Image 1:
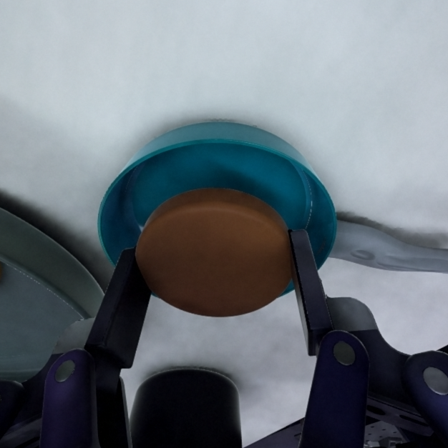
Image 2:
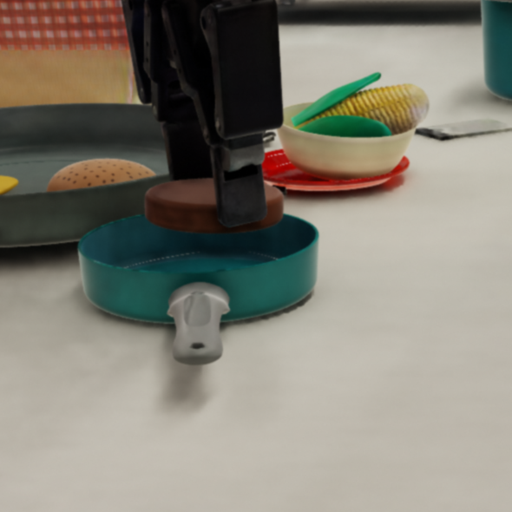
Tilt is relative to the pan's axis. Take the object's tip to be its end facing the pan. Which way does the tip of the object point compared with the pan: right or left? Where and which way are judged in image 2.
Left
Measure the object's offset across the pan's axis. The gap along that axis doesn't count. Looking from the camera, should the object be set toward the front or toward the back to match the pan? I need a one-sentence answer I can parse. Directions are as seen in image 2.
It should be set toward the front.
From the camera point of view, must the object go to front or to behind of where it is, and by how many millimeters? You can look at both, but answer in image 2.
To front, 2 mm
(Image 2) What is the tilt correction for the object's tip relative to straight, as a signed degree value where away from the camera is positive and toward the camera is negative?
+2°
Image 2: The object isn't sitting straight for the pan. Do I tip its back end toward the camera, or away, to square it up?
Toward
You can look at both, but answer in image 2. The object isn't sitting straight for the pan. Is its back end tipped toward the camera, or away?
Away
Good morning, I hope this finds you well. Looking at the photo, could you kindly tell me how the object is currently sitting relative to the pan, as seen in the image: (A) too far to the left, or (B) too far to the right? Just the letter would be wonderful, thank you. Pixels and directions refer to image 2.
B
